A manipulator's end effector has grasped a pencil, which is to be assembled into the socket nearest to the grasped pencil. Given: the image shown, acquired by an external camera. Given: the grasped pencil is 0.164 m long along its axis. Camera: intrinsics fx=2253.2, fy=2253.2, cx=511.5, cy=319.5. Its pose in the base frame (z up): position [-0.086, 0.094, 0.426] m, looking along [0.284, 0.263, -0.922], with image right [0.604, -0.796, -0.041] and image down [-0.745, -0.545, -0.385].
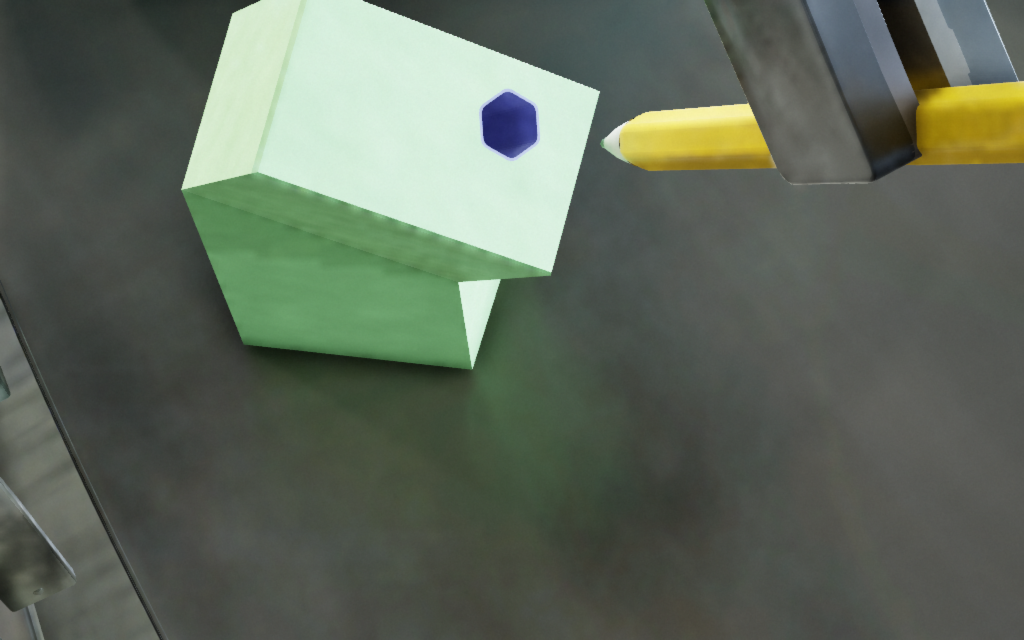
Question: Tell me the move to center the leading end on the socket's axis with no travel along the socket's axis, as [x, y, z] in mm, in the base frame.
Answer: [4.5, 2.6, 1.8]
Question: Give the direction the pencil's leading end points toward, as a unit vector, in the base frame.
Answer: [0.10, 0.55, -0.83]
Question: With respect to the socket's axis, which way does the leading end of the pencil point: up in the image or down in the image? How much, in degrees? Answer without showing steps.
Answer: 3° up
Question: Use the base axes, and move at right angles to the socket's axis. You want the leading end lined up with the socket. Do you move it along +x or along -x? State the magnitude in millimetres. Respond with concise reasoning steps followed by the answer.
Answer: Move down in the image ≈ -5.2 mm, along [-0.58, -0.67, -0.46]
Move farther from the camera ≈ 1.8 mm, along [0.81, -0.48, -0.33]
x: -5.2 × -0.58 + 1.8 × 0.81 = 4.5 mm
Final answer: 4.5 mm +x
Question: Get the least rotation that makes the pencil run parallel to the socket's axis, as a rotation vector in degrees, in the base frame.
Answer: [0, 5, 3]
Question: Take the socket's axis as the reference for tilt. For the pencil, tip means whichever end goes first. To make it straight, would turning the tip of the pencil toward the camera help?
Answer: Yes
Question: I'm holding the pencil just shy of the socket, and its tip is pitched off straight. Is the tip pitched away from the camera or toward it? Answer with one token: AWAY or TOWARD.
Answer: AWAY
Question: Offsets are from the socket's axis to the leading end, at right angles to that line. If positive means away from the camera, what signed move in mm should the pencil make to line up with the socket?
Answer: +1.8 mm
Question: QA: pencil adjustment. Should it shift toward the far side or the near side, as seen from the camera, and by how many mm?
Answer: Far side, 1.8 mm
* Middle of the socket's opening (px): (509, 124)
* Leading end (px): (602, 143)
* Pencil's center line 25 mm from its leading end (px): (679, 140)
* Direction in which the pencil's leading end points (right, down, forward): [-0.35, -0.06, 0.94]
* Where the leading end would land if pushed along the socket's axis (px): (505, 161)
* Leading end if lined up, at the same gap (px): (606, 103)
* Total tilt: 6°
